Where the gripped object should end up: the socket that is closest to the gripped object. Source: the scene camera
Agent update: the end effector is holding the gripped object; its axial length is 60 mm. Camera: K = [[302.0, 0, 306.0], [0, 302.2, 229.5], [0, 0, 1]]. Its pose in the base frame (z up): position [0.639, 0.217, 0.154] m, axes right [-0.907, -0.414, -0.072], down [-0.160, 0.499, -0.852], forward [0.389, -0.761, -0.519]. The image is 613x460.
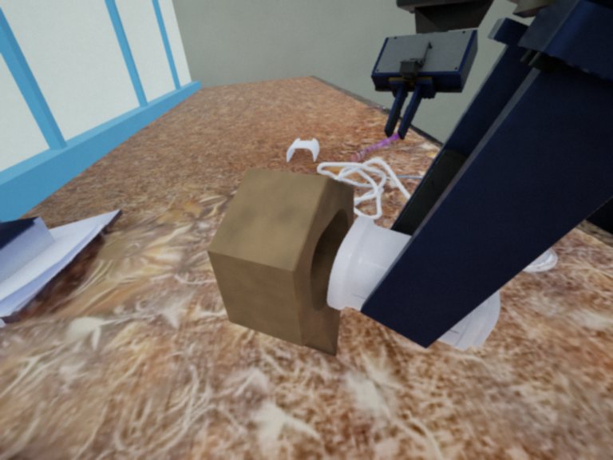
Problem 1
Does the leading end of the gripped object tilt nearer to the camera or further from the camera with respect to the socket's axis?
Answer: nearer
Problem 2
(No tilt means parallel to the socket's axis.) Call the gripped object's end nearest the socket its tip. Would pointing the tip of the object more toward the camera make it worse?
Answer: Yes
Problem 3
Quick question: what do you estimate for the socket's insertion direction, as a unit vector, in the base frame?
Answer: [1.00, 0.00, 0.00]
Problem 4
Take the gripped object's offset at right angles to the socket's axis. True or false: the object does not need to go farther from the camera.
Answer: True
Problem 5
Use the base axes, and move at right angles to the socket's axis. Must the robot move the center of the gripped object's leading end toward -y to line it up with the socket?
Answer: no
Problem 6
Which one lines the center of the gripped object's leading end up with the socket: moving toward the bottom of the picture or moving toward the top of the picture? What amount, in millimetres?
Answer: 0.9 mm down
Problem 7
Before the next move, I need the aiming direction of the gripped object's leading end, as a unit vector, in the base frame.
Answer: [0.99, -0.01, 0.15]
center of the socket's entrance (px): (331, 258)
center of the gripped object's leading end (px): (345, 258)
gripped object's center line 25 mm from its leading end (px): (400, 277)
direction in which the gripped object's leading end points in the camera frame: [-0.90, -0.29, 0.31]
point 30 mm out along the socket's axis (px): (400, 272)
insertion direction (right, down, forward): [-0.91, -0.16, 0.39]
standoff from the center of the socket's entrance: 5.0 mm
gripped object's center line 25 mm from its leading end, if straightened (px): (401, 270)
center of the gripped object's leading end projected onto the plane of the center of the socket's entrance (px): (334, 256)
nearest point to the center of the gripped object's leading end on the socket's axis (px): (342, 260)
